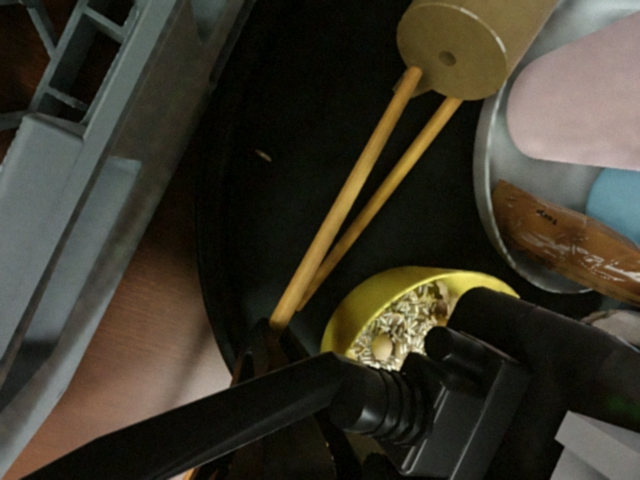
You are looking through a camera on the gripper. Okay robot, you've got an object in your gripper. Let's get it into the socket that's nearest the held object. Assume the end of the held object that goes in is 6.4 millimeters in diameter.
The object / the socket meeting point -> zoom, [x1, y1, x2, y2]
[360, 0, 490, 130]
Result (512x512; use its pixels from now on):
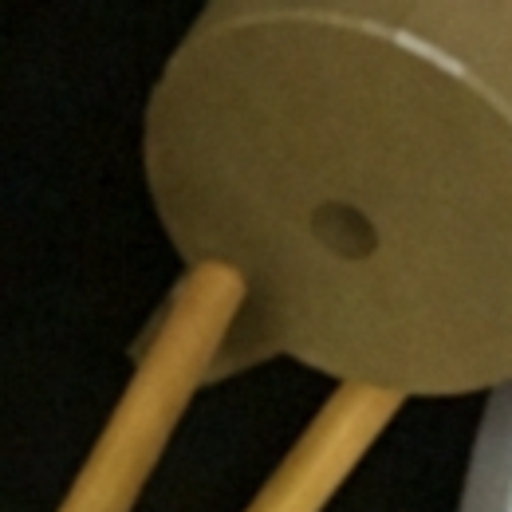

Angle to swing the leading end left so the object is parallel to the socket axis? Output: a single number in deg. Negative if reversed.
-5

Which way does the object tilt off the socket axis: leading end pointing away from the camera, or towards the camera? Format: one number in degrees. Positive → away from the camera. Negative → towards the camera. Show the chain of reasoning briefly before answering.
If it were straight, the object would be seen about 59° from end-on
It's seen about 65° from end-on
Its back end leans 65 - 59 = 6° away from the camera, so its leading end points towards the camera
=> -6

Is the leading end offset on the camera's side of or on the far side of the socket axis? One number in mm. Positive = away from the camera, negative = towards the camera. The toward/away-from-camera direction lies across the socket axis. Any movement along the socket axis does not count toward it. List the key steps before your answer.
Leading end at (225, 272), socket at (343, 231)
Gap along the axis ≈ 6.7 mm
Pushed straight in, it lands at (261, 218)
Its miss has a component of 35.9 px away from the camera
Scale that way ≈ 6.67 px/mm
Offset = 35.9 / 6.67 = 5.4 mm
=> 5.4
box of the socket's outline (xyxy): [309, 200, 378, 260]
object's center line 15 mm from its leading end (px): (150, 407)
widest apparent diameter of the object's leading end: 55 px
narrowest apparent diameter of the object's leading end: 27 px
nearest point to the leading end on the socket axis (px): (305, 288)
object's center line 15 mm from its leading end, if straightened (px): (142, 394)
